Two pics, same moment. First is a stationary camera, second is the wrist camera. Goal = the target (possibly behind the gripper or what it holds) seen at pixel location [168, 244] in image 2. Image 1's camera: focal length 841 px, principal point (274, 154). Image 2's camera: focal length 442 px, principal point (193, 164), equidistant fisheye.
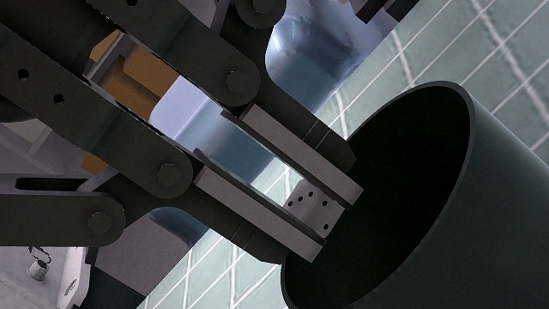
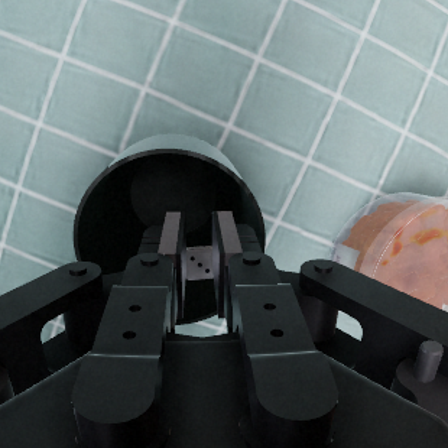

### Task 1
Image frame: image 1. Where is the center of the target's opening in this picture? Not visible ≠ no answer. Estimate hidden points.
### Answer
(369, 195)
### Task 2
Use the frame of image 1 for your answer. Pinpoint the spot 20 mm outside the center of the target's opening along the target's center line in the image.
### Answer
(314, 155)
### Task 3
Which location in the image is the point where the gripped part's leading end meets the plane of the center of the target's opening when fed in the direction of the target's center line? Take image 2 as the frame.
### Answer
(199, 255)
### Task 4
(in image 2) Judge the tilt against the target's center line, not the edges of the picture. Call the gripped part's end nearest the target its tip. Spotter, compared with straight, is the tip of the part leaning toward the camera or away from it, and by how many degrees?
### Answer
Away from the camera, 18°
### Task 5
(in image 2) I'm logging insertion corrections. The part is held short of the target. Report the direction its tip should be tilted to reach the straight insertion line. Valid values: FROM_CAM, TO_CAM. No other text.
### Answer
TO_CAM
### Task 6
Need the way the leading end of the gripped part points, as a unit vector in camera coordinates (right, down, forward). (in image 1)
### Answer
[0.64, 0.47, 0.60]
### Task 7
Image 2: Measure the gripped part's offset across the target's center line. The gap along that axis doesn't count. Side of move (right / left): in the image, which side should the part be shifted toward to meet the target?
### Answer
Left
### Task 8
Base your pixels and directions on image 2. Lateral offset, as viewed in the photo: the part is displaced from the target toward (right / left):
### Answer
Right
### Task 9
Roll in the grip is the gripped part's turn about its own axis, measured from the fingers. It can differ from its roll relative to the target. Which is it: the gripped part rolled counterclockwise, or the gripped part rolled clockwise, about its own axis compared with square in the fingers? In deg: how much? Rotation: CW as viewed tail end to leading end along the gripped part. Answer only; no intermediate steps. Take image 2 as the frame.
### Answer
counterclockwise, 4°
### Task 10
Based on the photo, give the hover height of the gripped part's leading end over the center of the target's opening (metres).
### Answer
0.0047 m
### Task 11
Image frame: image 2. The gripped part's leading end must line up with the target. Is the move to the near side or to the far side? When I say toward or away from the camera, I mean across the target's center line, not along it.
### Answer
near side
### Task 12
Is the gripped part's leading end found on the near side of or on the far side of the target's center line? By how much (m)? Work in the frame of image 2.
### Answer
far side, 0.0046 m
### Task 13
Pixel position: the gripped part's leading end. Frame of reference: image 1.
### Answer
(326, 217)
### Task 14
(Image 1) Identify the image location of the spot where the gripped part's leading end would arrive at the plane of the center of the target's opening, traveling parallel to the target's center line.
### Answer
(338, 225)
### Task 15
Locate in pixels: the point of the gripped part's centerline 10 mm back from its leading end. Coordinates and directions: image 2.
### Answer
(199, 264)
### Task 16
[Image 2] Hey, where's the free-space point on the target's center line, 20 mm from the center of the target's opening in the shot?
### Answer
(166, 267)
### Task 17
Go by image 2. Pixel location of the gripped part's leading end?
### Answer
(199, 260)
